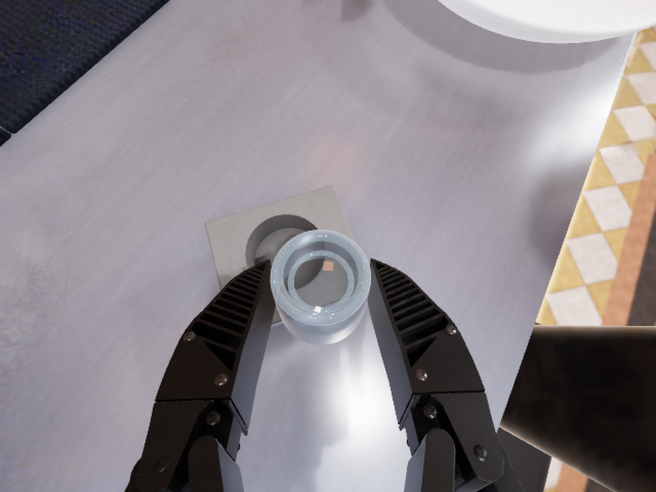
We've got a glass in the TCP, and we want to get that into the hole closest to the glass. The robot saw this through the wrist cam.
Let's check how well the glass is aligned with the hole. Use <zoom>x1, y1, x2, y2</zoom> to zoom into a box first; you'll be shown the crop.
<zoom>190, 150, 470, 430</zoom>
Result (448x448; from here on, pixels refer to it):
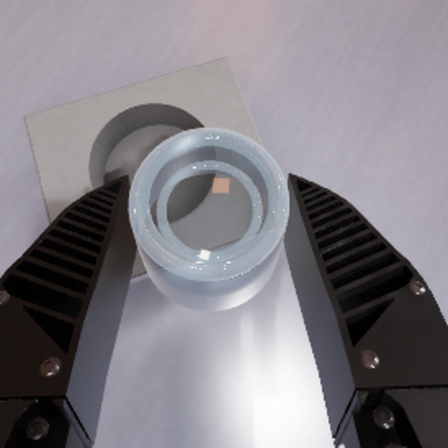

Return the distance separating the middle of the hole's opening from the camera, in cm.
17.2 cm

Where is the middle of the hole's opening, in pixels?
(153, 162)

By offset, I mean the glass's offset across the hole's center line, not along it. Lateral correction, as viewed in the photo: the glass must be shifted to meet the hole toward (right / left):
Left

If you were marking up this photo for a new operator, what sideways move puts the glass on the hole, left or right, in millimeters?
Left, 23.1 mm

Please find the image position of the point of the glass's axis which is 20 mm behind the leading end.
(210, 221)

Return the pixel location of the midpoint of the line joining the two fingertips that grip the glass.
(209, 197)

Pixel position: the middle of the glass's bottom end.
(210, 237)

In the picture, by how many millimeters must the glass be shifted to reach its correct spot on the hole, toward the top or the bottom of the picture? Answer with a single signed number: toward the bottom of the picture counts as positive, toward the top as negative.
-31.0 mm

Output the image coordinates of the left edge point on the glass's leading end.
(140, 237)

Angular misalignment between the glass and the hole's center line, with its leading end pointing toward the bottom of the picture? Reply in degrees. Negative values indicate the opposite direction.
+10

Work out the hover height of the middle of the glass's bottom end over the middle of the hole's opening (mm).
11.7

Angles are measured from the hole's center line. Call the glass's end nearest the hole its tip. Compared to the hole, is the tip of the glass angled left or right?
Right.

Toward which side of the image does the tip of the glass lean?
Right

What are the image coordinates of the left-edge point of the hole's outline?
(88, 161)

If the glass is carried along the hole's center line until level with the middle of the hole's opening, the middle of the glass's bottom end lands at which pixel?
(209, 240)
